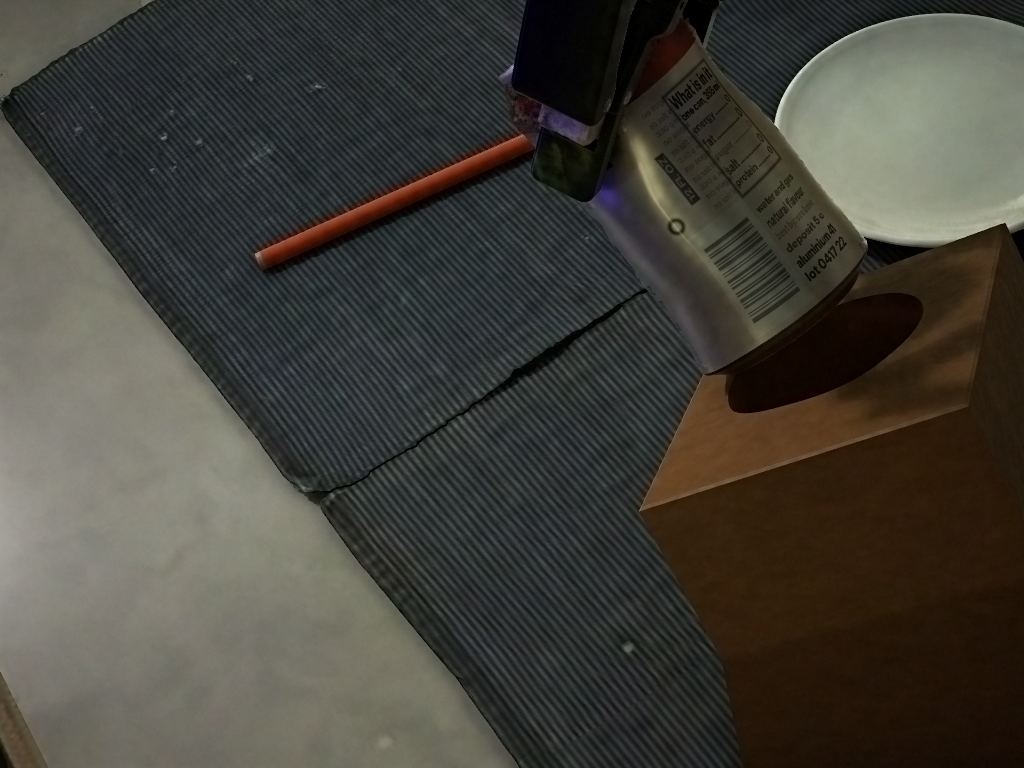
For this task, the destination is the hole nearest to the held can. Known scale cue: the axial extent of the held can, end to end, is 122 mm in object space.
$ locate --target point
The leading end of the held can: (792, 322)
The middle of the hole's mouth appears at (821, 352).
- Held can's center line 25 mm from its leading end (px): (746, 263)

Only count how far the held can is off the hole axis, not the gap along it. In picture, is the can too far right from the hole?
No

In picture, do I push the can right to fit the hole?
Yes

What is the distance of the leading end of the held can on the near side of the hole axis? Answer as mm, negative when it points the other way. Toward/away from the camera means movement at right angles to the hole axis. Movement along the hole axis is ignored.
-10

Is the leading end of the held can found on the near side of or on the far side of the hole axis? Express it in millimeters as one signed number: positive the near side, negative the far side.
-10

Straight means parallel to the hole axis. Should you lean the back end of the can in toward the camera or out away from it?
toward
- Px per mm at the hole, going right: 3.1
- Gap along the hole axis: 10 mm
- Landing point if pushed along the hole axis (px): (805, 347)

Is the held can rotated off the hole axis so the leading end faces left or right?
Right
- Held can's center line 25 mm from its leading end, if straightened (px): (759, 257)
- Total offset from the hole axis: 11 mm
